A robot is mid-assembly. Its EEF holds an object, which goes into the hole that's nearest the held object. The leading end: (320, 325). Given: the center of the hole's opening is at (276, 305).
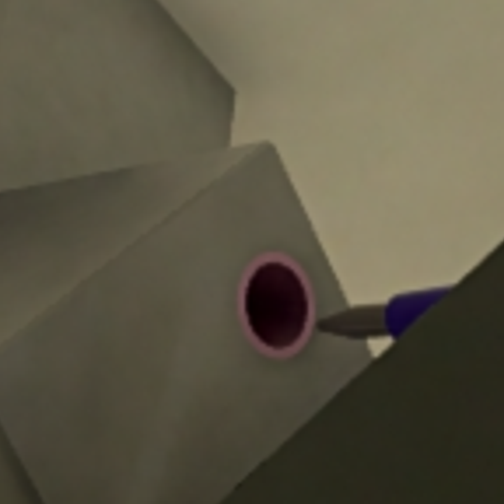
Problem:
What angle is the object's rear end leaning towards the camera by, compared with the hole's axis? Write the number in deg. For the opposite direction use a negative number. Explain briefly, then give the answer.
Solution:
If it were straight, the object would be seen about 46° from end-on
It's seen about 48° from end-on
Its rear end leans 48 - 46 = 2° farther from the camera, so its leading end points closer to the camera
Final answer: -2

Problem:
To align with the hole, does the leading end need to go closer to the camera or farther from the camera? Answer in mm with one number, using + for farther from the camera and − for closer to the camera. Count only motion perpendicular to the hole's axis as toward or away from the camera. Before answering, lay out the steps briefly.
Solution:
Leading end at (320, 325), hole at (276, 305)
Gap along the axis ≈ 9.5 mm
Pushed straight in, it lands at (196, 338)
Its miss has a component of 83.6 px closer to the camera
Scale that way ≈ 13.04 px/mm
Offset = 83.6 / 13.04 = 6.4 mm
Final answer: 6.4
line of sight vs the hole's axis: 45°
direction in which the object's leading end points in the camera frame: [-0.79, 0.07, 0.62]
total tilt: 2°
